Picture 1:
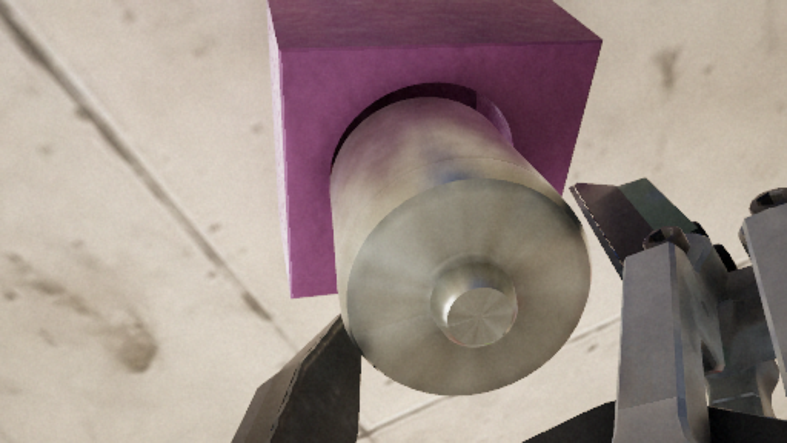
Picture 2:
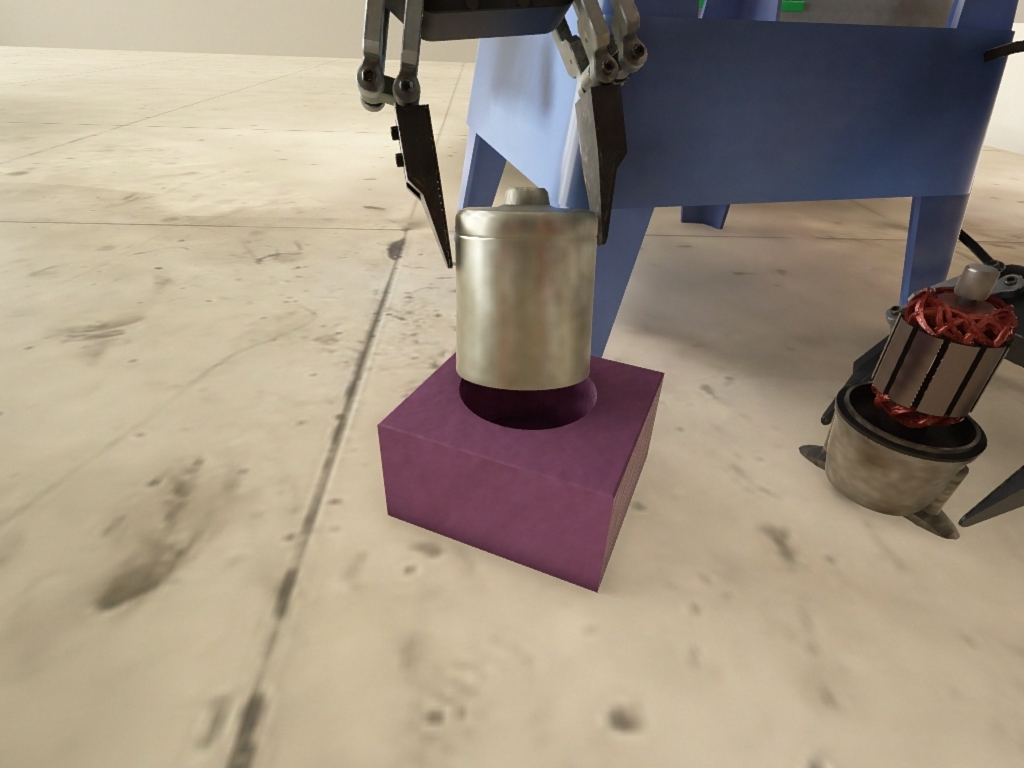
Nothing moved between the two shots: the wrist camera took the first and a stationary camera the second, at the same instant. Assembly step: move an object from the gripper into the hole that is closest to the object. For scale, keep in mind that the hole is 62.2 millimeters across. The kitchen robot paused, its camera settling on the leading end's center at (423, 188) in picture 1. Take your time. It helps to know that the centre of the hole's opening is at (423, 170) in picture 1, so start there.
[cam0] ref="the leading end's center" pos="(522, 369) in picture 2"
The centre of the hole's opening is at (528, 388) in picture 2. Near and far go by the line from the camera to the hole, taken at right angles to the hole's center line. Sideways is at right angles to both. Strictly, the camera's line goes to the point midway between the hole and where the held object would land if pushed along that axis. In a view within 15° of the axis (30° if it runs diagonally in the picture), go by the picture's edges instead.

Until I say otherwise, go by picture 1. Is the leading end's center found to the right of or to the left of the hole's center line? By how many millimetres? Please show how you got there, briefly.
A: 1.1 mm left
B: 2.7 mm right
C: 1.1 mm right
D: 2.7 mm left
Leading end at (423, 188), hole at (423, 170)
Gap along the axis ≈ 9.7 mm
Pushed straight in, it lands at (415, 172)
Its miss has a component of 8.3 px left
Scale that way ≈ 3.04 px/mm
Offset = 8.3 / 3.04 = 2.7 mm
So: D
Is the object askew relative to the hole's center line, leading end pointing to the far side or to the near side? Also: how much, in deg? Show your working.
If it were straight, the object would be seen about 37° from end-on
It's seen about 22° from end-on
Its back end leans 37 - 22 = 15° to the near side, so its leading end points to the far side
So: 15° to the far side
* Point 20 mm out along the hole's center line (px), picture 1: (440, 204)
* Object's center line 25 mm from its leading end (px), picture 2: (524, 313)
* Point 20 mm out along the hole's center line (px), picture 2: (530, 349)
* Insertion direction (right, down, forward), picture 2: [-0.03, 0.84, 0.54]
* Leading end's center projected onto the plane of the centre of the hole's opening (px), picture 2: (521, 387)
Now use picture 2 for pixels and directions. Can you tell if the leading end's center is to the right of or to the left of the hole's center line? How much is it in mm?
2.8 mm left
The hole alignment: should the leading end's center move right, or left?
Right
